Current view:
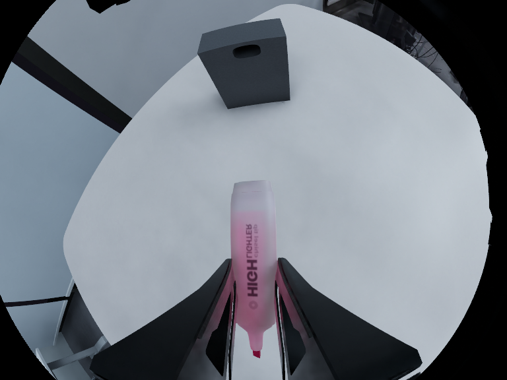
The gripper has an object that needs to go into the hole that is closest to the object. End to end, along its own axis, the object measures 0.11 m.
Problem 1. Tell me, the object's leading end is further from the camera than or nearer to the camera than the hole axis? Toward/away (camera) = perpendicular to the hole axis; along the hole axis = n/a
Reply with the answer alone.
nearer
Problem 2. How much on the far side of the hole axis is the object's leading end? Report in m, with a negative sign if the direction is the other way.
-0.0130
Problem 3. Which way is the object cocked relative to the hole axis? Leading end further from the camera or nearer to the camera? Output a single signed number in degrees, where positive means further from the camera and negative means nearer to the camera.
-2
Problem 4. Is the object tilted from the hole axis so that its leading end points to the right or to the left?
right
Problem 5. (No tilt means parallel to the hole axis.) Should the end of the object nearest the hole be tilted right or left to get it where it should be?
left
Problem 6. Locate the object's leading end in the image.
(252, 182)
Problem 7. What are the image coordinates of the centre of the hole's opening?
(246, 51)
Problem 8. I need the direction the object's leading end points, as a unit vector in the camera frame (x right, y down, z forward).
[-0.02, -0.98, 0.17]
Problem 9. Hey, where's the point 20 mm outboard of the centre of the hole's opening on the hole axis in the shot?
(247, 63)
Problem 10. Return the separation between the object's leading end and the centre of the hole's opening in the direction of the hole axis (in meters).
0.1330 m
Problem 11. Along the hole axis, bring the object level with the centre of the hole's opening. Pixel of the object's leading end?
(245, 40)
